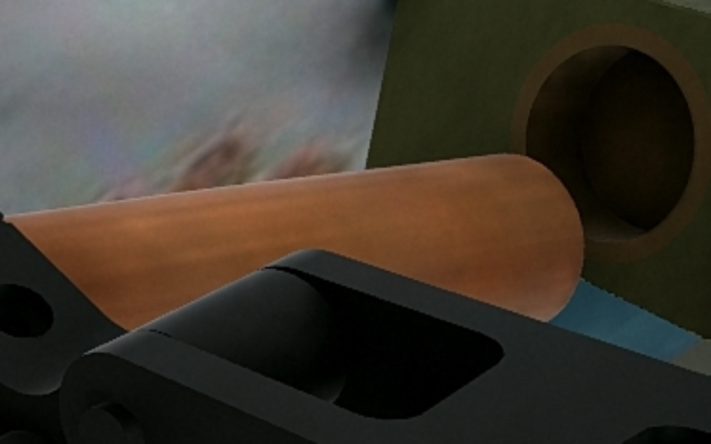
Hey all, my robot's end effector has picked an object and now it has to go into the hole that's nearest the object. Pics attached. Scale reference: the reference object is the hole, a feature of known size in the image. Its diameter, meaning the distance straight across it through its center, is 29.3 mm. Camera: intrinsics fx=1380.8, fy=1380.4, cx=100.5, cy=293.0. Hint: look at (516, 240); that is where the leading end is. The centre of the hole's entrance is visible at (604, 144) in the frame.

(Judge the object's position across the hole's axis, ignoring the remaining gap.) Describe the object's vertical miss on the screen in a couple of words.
Too far down

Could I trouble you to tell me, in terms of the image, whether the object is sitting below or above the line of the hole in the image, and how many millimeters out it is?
Below, 12.2 mm

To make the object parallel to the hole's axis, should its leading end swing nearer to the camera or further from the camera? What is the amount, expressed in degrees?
0.3 deg nearer

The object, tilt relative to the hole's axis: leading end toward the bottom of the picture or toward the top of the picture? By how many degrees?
0.7 deg up

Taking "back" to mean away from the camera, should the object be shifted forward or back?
forward

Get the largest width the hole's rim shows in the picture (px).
198

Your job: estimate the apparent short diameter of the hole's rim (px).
169

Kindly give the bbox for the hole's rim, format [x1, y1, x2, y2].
[525, 44, 694, 242]

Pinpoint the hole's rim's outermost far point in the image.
(526, 157)

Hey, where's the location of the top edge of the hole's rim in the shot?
(592, 44)

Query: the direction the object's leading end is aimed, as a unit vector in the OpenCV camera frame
[0.84, -0.14, 0.53]

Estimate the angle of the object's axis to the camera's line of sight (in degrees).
41.4

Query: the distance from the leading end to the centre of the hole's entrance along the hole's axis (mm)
15.2

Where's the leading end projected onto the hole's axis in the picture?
(534, 151)
